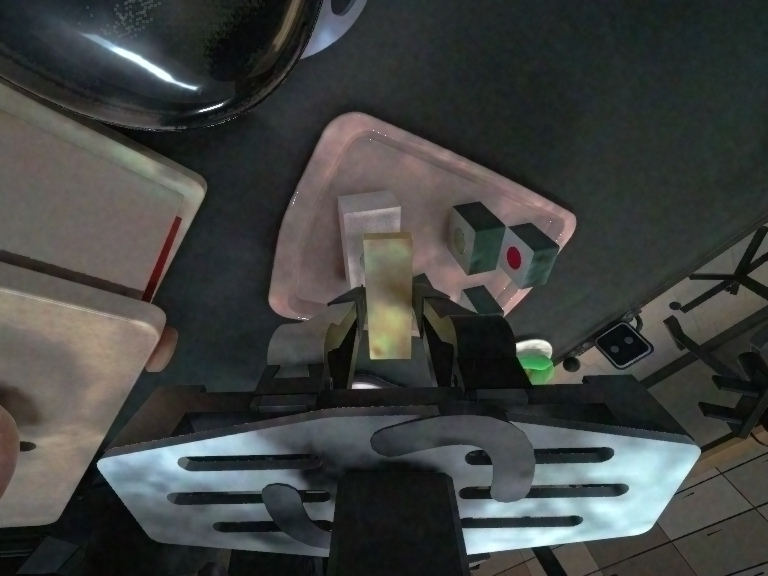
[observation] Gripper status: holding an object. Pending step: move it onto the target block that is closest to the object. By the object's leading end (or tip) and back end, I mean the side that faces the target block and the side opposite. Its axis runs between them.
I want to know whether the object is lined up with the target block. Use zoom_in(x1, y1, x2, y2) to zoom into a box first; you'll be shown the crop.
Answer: zoom_in(310, 210, 480, 380)
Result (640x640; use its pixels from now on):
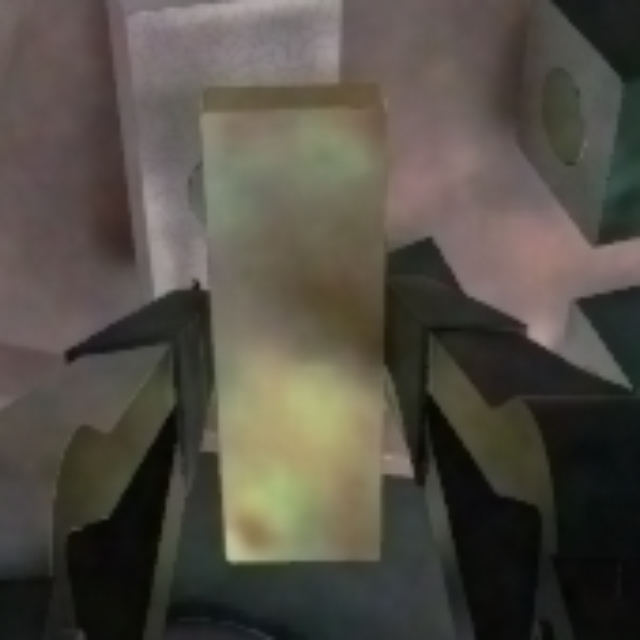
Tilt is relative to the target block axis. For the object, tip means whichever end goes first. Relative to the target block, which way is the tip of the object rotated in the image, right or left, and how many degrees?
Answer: Right, 10 degrees
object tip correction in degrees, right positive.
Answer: -10
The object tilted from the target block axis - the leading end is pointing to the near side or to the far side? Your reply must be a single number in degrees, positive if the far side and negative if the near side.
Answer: 17
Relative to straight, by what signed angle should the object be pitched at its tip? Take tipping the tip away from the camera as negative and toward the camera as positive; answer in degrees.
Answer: +17°
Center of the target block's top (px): (242, 188)
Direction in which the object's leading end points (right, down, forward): [0.01, -0.48, 0.88]
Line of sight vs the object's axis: 30 degrees
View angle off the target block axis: 38 degrees
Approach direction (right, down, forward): [-0.26, -0.64, 0.72]
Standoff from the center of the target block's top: 35.9 mm
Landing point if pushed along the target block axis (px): (241, 187)
